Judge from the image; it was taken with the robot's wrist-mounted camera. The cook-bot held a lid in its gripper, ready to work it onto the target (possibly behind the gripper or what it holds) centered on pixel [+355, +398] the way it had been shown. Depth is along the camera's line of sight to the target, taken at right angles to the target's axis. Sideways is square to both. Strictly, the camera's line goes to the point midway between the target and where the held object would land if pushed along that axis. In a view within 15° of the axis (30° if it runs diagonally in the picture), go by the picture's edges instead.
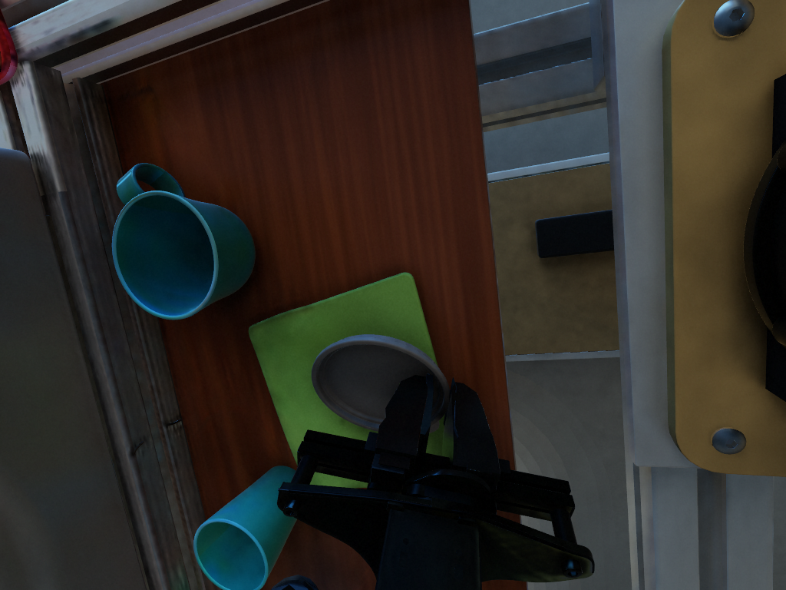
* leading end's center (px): (381, 380)
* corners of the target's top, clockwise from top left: (241, 326), (408, 270), (480, 478), (310, 503)
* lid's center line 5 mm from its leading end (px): (379, 388)
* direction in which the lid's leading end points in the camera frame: [0.19, -0.61, 0.77]
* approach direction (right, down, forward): [0.27, -0.19, 0.95]
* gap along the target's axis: 0.014 m
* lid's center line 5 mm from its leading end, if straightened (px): (378, 384)
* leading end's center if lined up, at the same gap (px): (345, 410)
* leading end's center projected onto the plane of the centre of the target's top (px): (389, 370)

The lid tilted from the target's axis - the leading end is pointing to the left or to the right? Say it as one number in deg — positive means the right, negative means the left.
-17.9

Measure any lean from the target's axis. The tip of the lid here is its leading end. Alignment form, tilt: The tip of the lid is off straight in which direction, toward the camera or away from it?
The tip is off straight by 20.3° toward the camera.

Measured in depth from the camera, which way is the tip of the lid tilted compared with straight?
Toward the camera

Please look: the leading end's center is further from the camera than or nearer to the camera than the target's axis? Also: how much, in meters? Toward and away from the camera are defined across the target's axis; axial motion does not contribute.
0.026 m nearer

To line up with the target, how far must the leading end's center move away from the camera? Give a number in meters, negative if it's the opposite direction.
0.026
